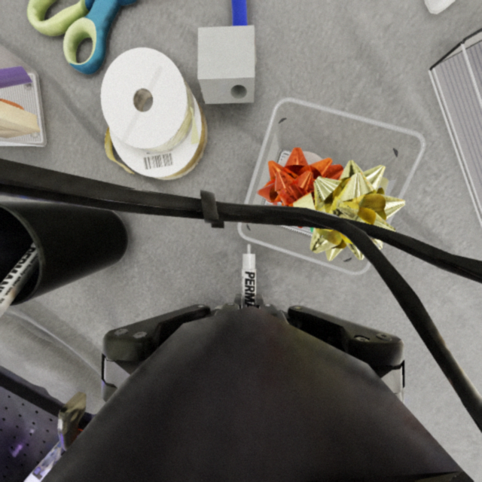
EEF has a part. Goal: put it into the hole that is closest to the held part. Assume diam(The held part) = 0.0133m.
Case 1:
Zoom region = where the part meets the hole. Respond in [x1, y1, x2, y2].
[160, 60, 430, 330]
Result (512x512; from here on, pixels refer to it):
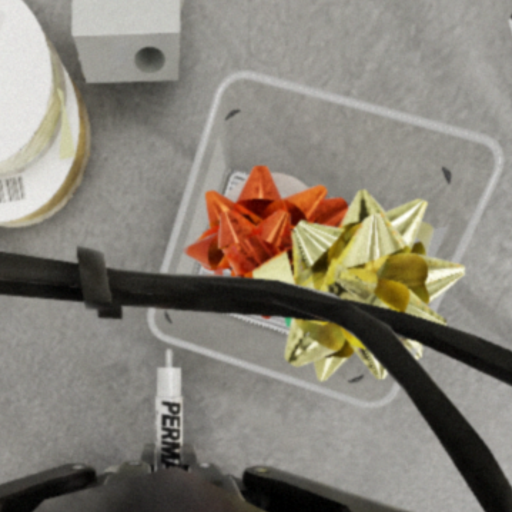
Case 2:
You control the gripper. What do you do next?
Move the part 8 mm left and 17 mm to the near side. Then slide it straight in.
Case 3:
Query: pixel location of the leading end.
(169, 348)
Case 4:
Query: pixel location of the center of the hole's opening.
(149, 60)
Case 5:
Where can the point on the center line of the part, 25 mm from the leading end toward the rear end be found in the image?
(168, 402)
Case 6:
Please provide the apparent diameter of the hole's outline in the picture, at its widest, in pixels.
31
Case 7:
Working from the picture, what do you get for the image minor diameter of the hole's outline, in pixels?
26
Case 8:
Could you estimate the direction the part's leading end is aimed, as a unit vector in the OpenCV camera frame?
[0.01, -1.00, 0.08]
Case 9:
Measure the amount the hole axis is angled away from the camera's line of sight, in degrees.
48
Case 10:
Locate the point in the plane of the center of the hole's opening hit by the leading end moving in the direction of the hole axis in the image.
(166, 89)
